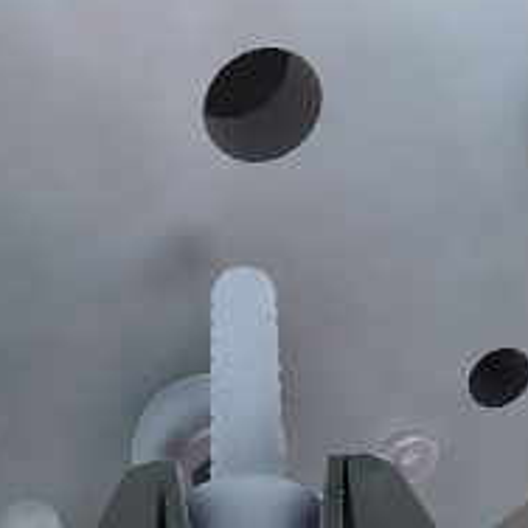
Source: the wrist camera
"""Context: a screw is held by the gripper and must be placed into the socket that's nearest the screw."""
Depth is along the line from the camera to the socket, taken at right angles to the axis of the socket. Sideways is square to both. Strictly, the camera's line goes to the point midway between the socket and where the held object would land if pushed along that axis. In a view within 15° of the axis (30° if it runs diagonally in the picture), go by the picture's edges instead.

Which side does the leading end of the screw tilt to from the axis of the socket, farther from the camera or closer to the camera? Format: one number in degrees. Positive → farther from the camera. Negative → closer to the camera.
-2

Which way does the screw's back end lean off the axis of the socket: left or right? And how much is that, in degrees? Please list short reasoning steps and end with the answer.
Leading end at (243, 288)
20 mm back along its center line: (247, 493)
If it were straight, that would be at (328, 442)
The difference has a component of 96.3 px left
At about 15.56 px/mm, that's 96.3 / 15.56 = 6.2 mm
Its back end leans asin(6.2 / 20) = 18° that way, so its leading end points right
Answer: 18° left

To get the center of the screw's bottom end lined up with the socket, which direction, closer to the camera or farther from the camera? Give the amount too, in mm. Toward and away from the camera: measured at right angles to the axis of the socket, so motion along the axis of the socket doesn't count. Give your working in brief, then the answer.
Leading end at (243, 288), socket at (263, 105)
Gap along the axis ≈ 8.9 mm
Pushed straight in, it lands at (213, 234)
Its miss has a component of 81.4 px farther from the camera
Scale that way ≈ 10.76 px/mm
Offset = 81.4 / 10.76 = 7.6 mm
Answer: 7.6 mm closer
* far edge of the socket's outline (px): (291, 152)
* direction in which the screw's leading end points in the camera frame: [-0.02, -0.48, 0.88]
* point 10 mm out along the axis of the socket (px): (301, 158)
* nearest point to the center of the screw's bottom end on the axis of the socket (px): (297, 152)
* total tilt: 18°
